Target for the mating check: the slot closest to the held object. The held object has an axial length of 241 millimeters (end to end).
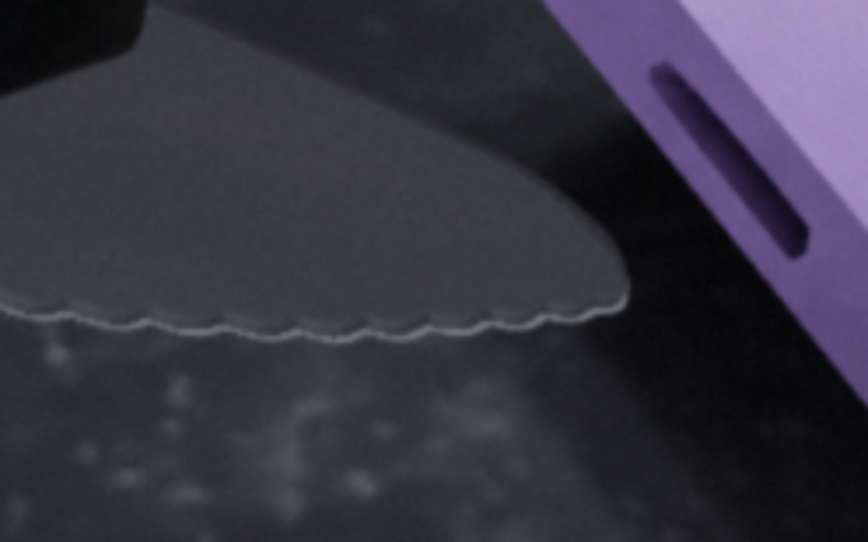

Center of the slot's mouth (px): (729, 156)
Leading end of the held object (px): (612, 241)
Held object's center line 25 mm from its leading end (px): (387, 205)
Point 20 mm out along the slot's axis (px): (557, 125)
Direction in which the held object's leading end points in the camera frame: [0.68, 0.14, 0.72]
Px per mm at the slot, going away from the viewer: 9.0
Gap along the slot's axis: 8.7 mm
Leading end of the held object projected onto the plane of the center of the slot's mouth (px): (686, 253)
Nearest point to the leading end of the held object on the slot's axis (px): (655, 143)

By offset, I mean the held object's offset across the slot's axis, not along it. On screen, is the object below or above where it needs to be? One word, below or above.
below

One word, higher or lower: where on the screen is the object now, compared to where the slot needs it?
lower

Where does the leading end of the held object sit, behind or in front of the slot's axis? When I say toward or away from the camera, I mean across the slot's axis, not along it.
Behind

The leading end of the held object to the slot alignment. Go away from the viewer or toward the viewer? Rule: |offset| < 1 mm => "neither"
Toward

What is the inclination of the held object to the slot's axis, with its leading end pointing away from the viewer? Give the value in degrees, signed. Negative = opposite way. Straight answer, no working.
-1
